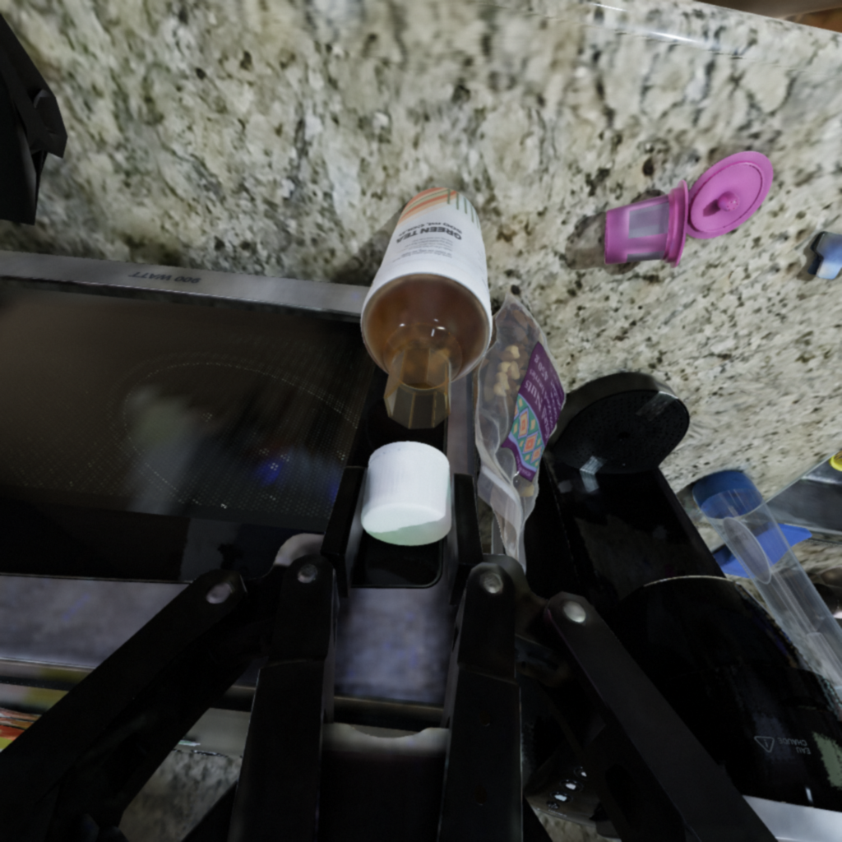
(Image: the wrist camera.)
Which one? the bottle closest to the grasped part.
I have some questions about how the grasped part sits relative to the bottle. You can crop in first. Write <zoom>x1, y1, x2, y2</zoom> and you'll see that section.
<zoom>300, 320, 520, 540</zoom>
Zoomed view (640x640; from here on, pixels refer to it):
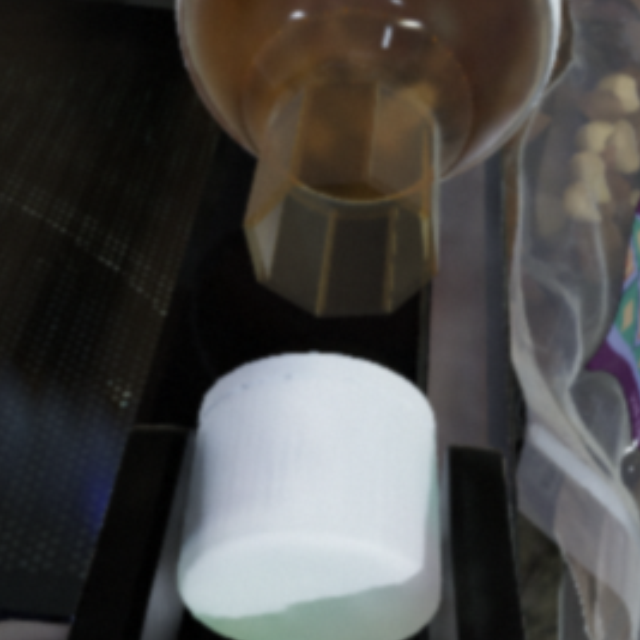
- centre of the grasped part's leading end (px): (317, 425)
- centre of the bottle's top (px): (341, 250)
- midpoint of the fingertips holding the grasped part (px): (315, 484)
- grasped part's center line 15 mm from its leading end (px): (307, 530)
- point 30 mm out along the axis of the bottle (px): (319, 431)
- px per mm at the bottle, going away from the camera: 5.8
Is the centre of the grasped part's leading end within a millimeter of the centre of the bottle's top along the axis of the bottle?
no
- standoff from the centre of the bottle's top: 16.4 mm
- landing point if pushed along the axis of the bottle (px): (328, 334)
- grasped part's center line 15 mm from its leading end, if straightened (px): (304, 524)
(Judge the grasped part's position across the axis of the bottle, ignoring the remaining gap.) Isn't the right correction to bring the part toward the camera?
Yes
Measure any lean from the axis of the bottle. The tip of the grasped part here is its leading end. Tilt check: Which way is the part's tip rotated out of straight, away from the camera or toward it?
The tip is rotated 5° toward the camera.
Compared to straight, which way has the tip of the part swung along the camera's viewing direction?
Toward the camera
